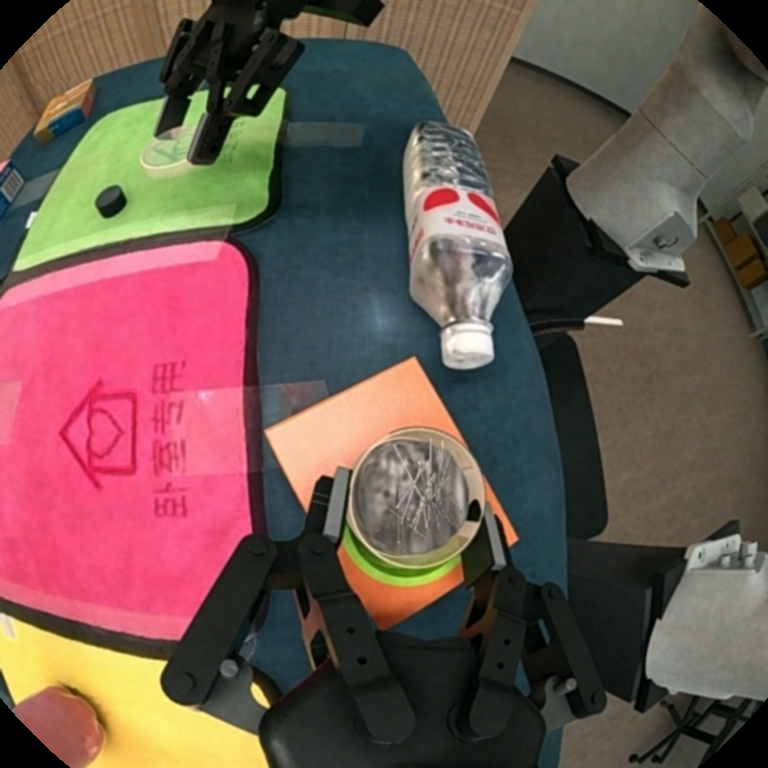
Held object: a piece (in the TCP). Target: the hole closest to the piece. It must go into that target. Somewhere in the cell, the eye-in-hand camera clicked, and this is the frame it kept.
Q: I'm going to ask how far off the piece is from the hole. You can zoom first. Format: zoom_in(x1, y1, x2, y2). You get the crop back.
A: zoom_in(210, 310, 510, 610)
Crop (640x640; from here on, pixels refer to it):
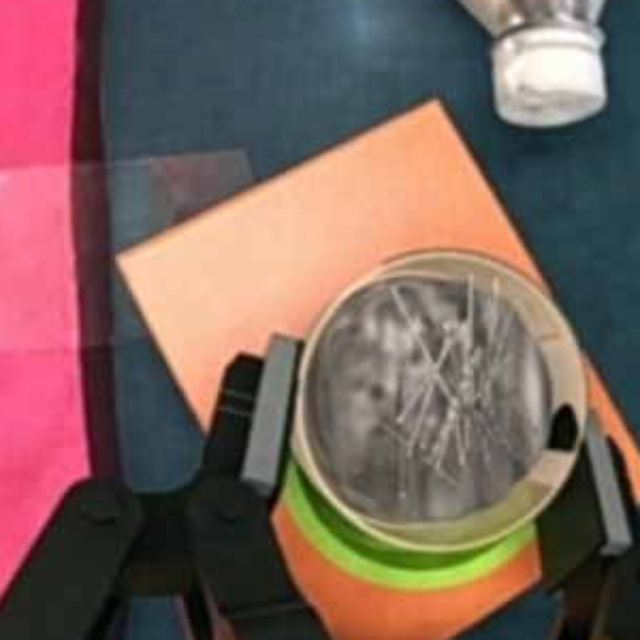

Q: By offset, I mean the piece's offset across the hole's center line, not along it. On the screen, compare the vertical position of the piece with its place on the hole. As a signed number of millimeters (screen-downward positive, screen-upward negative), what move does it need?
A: +10.1 mm

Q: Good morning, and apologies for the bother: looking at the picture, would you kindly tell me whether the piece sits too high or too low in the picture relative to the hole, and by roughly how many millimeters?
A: Too high, by 10.1 mm

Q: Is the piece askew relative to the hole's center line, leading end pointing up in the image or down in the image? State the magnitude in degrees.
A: 1° down
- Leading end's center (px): (415, 400)
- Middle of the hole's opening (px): (430, 442)
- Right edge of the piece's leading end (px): (536, 395)
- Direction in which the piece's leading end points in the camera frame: [-0.21, 0.30, 0.93]
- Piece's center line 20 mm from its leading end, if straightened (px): (440, 403)
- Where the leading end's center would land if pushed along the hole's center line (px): (410, 399)
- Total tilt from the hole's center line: 2°
